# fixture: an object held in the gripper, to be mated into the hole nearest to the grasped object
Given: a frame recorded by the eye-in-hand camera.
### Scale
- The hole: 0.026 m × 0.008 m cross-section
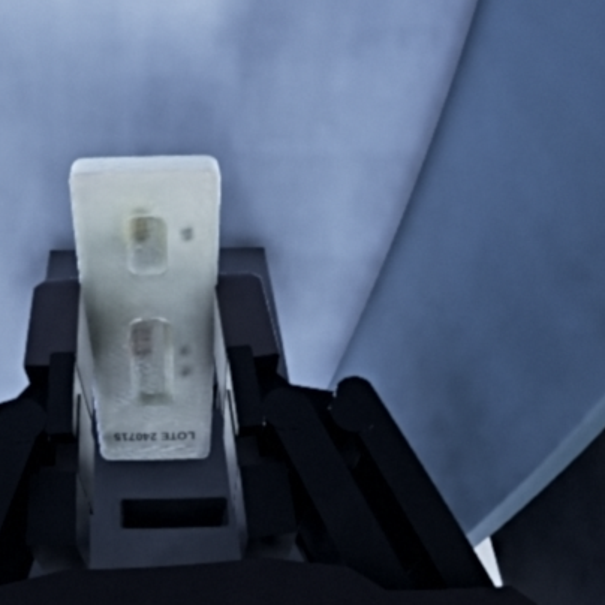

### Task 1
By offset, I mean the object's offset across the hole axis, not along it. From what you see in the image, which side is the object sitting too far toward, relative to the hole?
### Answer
The left

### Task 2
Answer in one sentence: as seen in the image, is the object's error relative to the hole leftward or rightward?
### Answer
Its error is leftward.

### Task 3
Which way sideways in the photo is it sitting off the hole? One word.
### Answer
left

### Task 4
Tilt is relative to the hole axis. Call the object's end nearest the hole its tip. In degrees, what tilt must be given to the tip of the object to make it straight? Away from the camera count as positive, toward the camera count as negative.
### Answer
+10°

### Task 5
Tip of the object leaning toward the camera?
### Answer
Yes

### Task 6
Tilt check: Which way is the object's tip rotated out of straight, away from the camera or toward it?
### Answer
The tip is rotated 10° toward the camera.

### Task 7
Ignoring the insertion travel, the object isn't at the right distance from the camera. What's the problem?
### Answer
It's too far from the camera.

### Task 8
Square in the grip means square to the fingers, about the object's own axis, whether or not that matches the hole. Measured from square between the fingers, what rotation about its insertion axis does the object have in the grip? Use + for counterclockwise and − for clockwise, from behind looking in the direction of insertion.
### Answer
-2°

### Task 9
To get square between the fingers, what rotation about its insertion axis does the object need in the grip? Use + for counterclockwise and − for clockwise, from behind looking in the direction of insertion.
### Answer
2°
